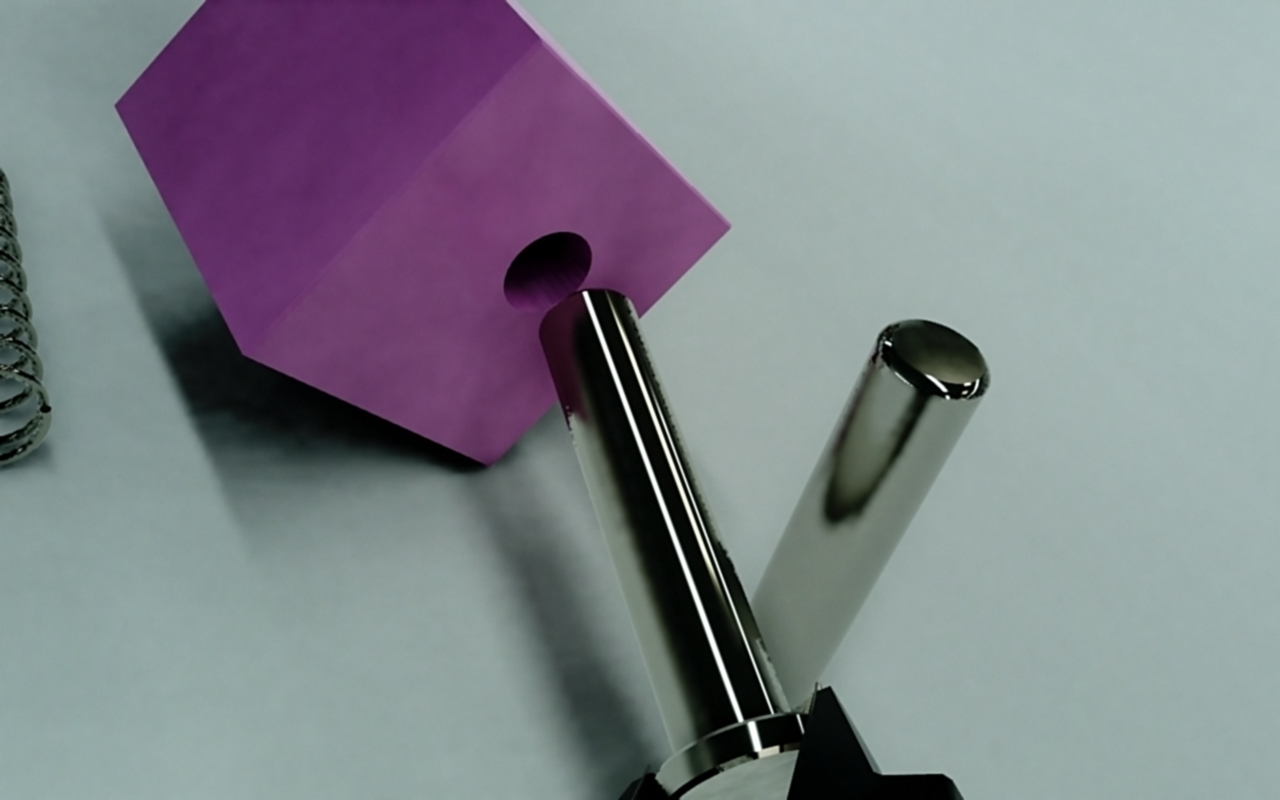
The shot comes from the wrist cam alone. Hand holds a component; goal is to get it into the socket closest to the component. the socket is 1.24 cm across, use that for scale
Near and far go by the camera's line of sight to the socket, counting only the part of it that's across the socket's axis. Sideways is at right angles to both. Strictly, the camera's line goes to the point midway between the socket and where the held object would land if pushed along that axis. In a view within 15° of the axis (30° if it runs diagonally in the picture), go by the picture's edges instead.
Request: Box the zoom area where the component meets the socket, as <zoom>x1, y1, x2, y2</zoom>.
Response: <zoom>320, 20, 950, 650</zoom>
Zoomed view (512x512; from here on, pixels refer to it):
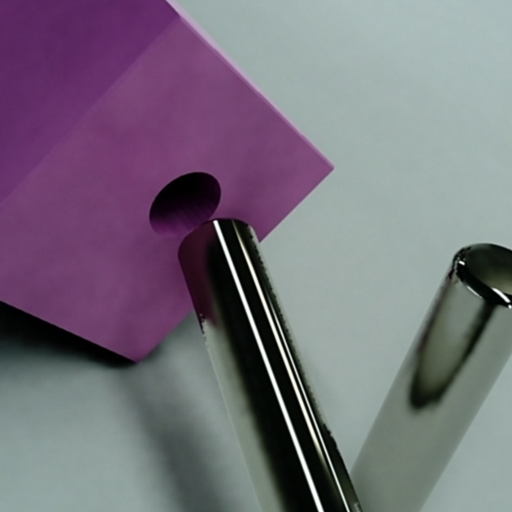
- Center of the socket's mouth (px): (185, 205)
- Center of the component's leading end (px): (215, 241)
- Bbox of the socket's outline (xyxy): [149, 172, 220, 237]
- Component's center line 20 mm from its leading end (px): (254, 351)
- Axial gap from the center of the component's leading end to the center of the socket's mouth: 11.0 mm
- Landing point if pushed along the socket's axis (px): (179, 196)
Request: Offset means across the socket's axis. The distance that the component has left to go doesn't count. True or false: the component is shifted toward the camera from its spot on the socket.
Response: True
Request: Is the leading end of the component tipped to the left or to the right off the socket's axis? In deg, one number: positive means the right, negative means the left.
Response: 14
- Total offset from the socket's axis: 2.4 mm
